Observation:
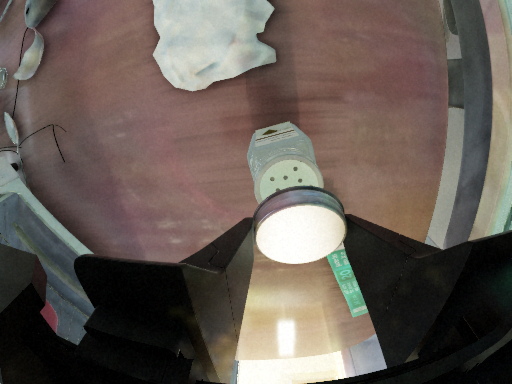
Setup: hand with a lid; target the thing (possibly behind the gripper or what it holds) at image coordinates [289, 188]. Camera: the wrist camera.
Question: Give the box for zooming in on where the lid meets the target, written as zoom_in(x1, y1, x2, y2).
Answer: zoom_in(220, 110, 390, 280)
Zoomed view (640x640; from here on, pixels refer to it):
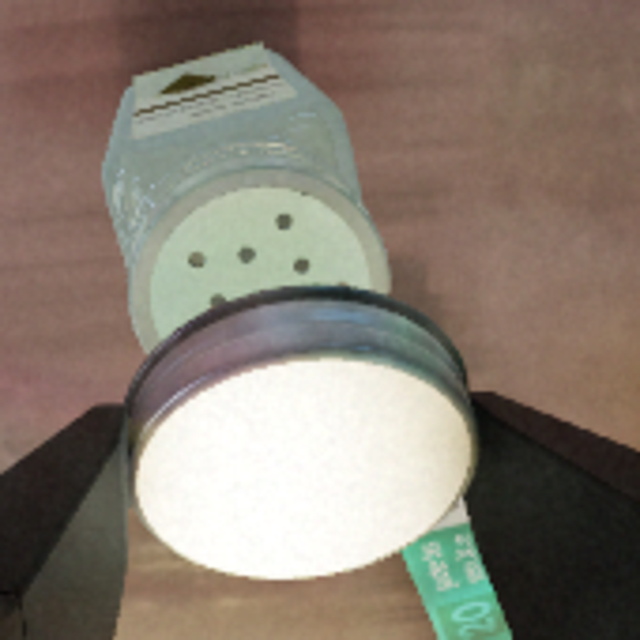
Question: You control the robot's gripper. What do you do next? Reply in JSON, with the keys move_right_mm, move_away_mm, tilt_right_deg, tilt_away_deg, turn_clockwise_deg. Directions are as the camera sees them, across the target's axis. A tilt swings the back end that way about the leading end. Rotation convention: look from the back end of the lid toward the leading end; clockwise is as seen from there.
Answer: {"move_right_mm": -0.1, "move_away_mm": -8.4, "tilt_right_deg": 5, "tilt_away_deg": -14, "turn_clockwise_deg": 0}
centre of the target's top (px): x=263, y=296
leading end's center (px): x=297, y=421
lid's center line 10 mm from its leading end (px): x=305, y=481
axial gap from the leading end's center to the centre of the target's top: 21.6 mm
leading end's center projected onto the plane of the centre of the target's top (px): x=277, y=345
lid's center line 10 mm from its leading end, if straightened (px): x=308, y=465
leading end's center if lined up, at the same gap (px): x=281, y=365
